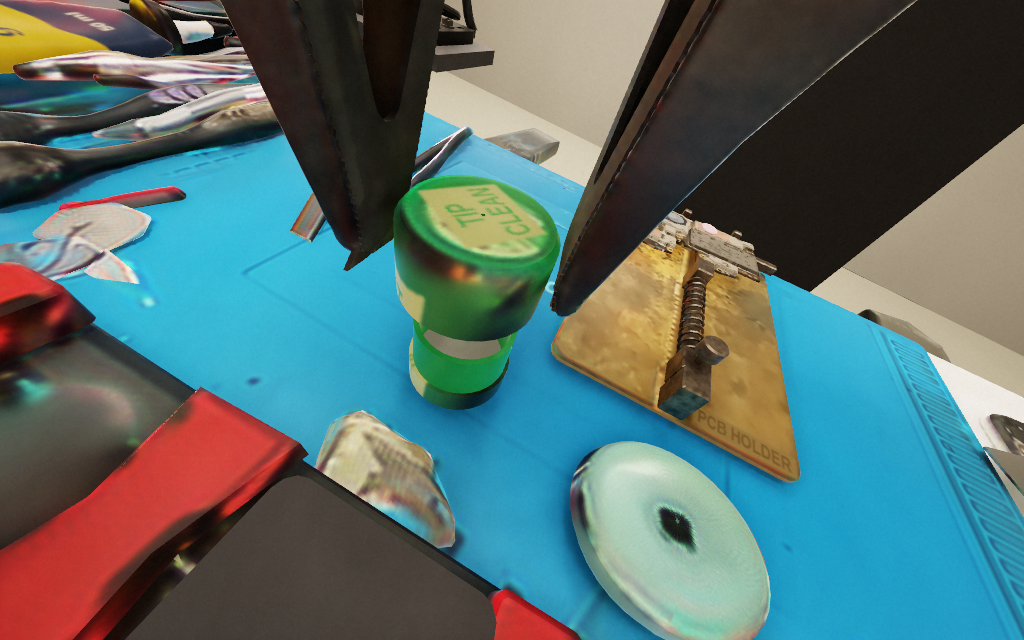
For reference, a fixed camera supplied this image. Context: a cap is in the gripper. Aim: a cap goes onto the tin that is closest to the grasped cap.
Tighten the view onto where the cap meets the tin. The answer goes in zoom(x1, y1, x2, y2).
zoom(330, 160, 590, 420)
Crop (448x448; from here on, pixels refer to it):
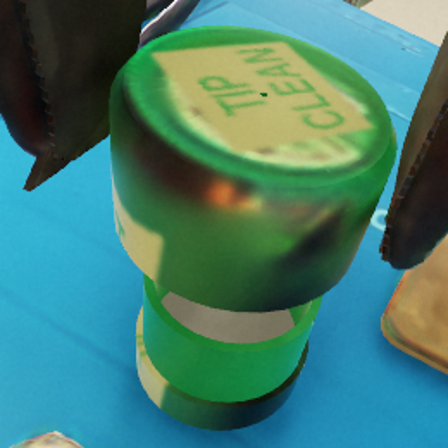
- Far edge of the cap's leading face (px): x=256, y=141
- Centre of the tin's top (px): x=236, y=276
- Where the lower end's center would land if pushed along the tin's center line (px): x=227, y=291
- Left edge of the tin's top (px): x=145, y=259
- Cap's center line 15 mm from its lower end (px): x=261, y=111

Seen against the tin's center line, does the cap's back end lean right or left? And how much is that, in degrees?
0°

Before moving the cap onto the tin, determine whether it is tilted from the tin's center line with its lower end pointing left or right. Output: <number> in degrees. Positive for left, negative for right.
0
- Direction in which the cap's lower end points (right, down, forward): [-0.23, 0.63, 0.75]

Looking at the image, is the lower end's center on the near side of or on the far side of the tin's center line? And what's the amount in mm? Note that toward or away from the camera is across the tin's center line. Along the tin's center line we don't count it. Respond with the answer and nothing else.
Near side, 3.0 mm

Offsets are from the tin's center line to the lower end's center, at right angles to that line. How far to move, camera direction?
3.0 mm away from the camera.

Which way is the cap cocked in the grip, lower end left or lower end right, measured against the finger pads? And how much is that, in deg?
0°
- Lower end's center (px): x=241, y=213
